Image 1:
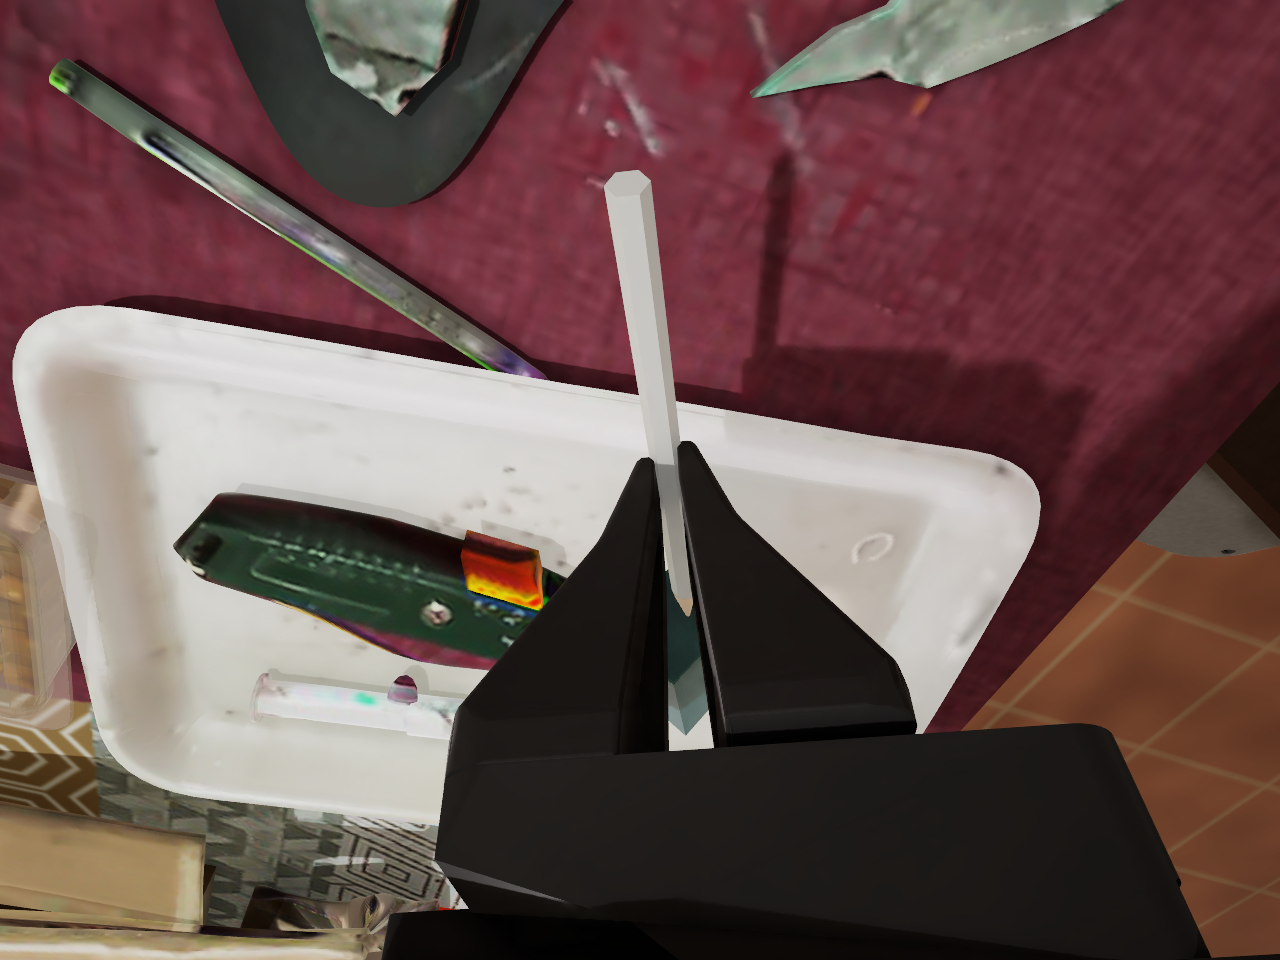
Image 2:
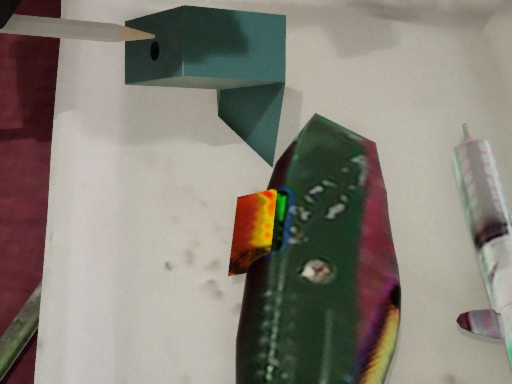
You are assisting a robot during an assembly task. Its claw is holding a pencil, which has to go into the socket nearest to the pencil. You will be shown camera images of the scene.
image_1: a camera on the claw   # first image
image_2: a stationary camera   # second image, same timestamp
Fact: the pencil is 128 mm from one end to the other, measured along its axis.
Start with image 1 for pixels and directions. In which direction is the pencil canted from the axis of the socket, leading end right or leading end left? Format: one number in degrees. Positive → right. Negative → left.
-1
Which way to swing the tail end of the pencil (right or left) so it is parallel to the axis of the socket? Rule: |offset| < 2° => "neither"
neither
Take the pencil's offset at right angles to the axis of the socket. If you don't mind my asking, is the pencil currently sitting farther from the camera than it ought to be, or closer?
closer
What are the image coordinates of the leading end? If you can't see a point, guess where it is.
(687, 614)
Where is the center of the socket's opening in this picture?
(688, 597)
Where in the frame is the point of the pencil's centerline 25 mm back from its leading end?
(681, 567)
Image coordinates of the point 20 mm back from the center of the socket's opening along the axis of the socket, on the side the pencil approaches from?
(682, 559)
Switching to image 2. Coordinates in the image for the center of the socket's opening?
(154, 50)
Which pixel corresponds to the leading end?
(154, 36)
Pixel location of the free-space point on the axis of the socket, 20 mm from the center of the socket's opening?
(100, 46)
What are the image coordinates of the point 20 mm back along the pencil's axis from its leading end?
(99, 31)
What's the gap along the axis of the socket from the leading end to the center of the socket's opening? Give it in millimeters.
2.5 mm
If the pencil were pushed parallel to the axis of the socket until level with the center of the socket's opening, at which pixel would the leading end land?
(160, 37)
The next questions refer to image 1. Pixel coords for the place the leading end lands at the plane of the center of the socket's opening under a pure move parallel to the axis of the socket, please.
(688, 618)
